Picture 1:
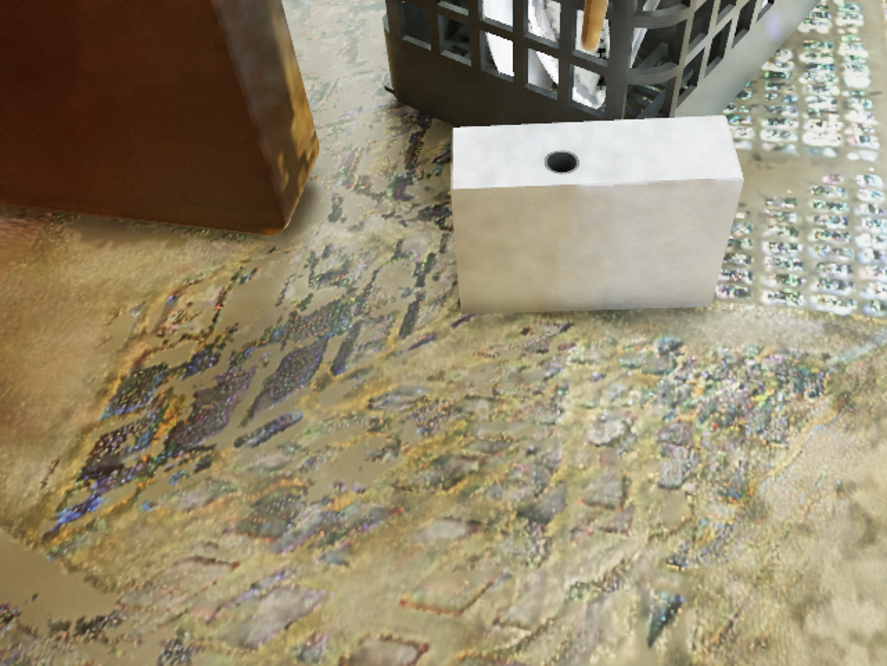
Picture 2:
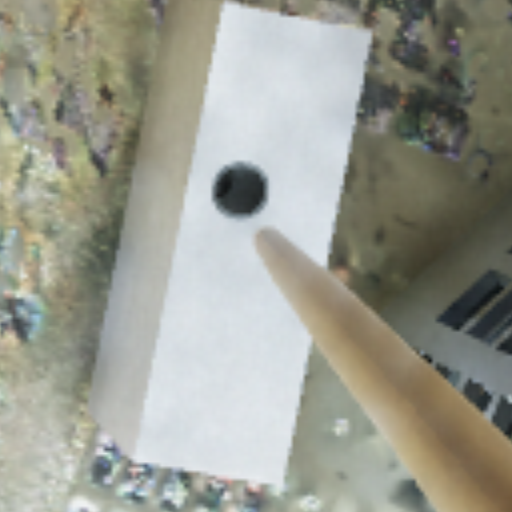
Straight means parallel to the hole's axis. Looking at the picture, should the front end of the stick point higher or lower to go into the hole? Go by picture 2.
lower

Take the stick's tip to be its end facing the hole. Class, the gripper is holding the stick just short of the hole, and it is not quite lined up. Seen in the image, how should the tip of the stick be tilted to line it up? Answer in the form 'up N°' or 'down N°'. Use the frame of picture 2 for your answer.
down 3°

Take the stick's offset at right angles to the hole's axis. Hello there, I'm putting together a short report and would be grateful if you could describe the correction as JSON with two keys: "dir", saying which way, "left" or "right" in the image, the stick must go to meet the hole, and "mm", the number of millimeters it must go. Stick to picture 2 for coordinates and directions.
{"dir": "right", "mm": 2.7}

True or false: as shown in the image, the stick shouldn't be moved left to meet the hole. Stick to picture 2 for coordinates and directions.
True

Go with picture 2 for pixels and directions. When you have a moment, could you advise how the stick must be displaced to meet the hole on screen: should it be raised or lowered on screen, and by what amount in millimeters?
Raised, 3.1 mm

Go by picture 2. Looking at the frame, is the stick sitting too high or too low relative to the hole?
Too low

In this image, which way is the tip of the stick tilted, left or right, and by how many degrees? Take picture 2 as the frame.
Right, 4 degrees
